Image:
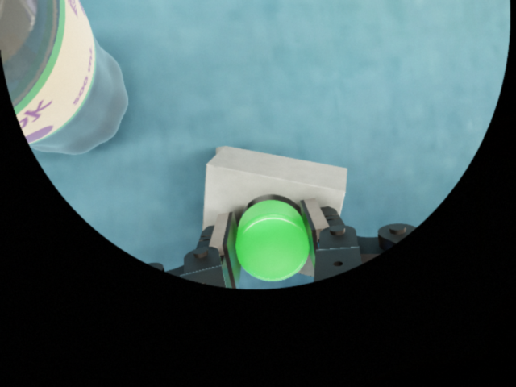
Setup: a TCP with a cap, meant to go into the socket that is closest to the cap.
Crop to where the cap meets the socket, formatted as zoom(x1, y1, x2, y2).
zoom(220, 180, 340, 300)
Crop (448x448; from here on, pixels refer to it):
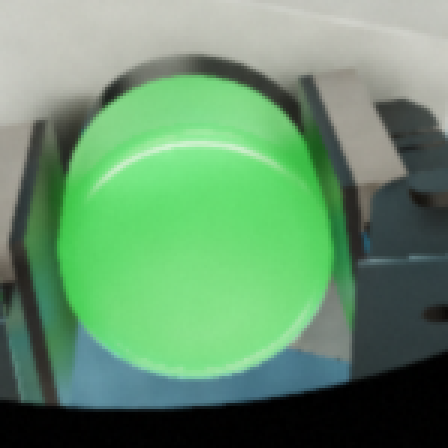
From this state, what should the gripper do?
Tilt the cap's tail end 10 degrees left and 11 degrees away from the camera, pivoting on its leading end. Then slide it straight in.
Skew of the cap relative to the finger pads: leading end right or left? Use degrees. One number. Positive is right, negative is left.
0
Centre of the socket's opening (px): [200, 170]
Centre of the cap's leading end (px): [191, 194]
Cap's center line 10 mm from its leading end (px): [193, 227]
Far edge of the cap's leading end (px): [151, 302]
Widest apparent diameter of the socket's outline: 254 px
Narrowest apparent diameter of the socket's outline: 218 px
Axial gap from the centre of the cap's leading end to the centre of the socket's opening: 6.7 mm
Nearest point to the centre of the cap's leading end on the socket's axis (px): [190, 196]
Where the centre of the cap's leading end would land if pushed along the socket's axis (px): [201, 169]
